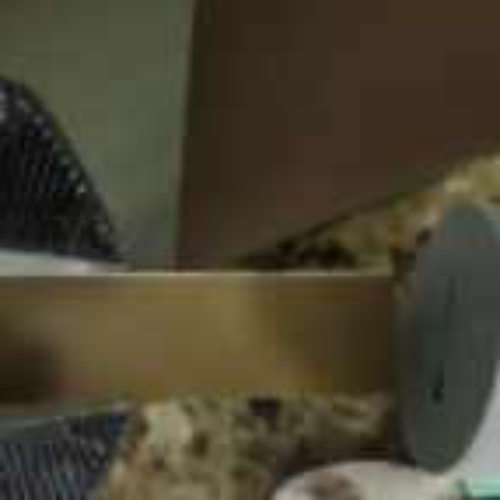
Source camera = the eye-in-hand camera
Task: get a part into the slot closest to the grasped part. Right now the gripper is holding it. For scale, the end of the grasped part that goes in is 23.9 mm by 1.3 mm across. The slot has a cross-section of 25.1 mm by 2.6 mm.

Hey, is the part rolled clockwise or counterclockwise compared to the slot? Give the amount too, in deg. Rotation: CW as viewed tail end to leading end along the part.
0 deg
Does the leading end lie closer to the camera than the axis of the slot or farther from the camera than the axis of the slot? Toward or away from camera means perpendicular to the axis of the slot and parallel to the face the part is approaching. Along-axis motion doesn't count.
Farther
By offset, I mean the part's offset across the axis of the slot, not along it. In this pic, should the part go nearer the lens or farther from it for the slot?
Nearer
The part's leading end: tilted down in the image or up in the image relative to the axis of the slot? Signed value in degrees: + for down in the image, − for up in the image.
-9
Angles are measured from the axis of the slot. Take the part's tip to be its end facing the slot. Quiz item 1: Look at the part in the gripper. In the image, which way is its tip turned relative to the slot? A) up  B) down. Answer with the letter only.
A
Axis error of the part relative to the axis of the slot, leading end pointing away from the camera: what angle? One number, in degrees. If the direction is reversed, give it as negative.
0
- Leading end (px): [395, 331]
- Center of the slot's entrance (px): [445, 337]
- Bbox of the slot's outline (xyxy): [434, 272, 455, 403]
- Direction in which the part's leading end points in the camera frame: [0.93, 0.00, 0.37]
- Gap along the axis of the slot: 5.5 mm
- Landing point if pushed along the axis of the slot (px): [421, 335]
